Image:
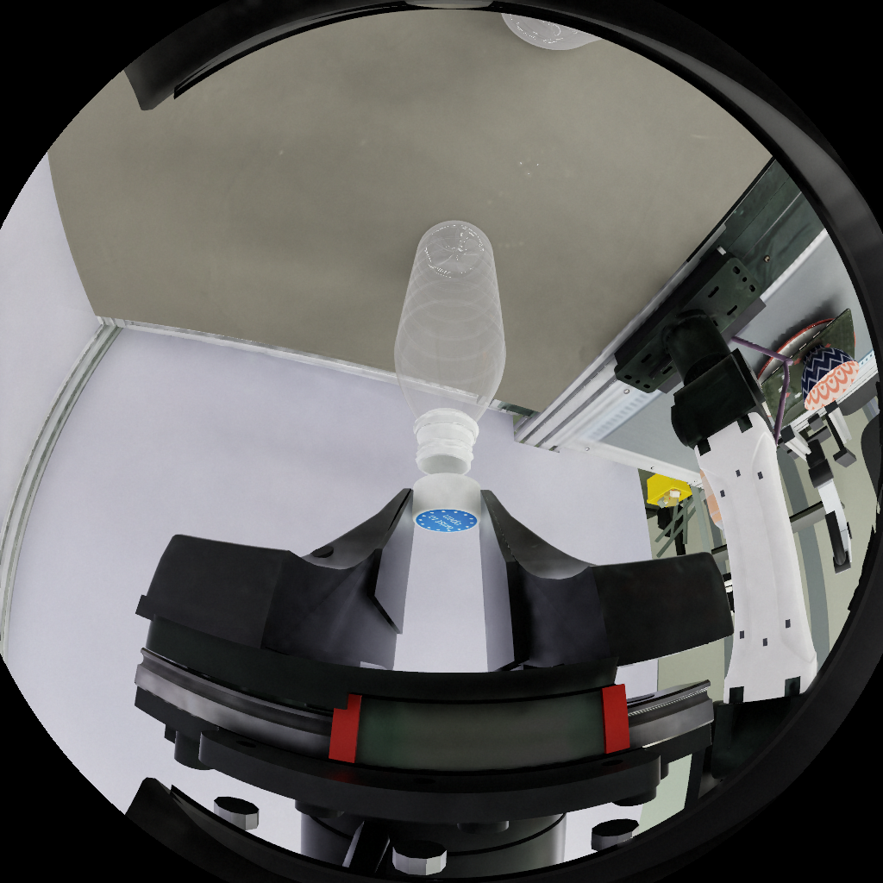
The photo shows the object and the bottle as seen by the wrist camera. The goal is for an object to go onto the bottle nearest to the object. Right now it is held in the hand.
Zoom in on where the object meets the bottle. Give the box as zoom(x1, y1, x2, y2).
zoom(370, 440, 490, 560)
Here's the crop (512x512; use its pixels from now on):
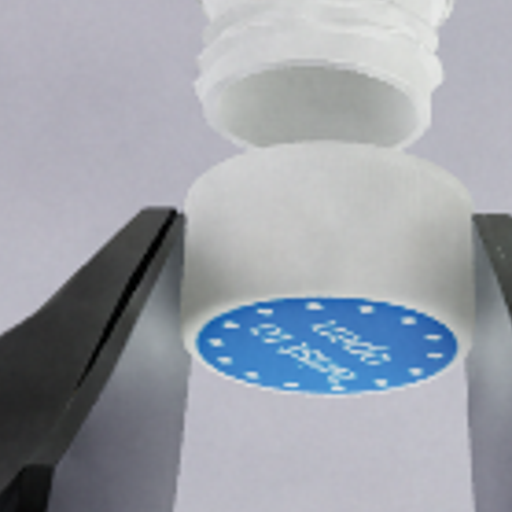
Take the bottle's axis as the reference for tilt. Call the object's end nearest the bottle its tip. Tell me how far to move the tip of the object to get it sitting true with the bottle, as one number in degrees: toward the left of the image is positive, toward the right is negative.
-2°
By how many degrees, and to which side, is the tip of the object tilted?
2° to the left
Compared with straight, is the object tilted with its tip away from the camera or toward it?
It's tilted with its tip away from the camera.
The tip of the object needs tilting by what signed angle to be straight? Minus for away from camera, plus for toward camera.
+5°
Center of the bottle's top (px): (316, 117)
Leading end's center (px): (329, 213)
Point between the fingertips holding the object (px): (329, 201)
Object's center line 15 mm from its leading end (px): (326, 345)
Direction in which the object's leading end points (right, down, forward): [0.03, -0.81, 0.58]
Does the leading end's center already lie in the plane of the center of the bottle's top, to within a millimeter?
No
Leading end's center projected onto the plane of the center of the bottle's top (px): (334, 118)
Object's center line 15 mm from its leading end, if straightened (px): (322, 349)
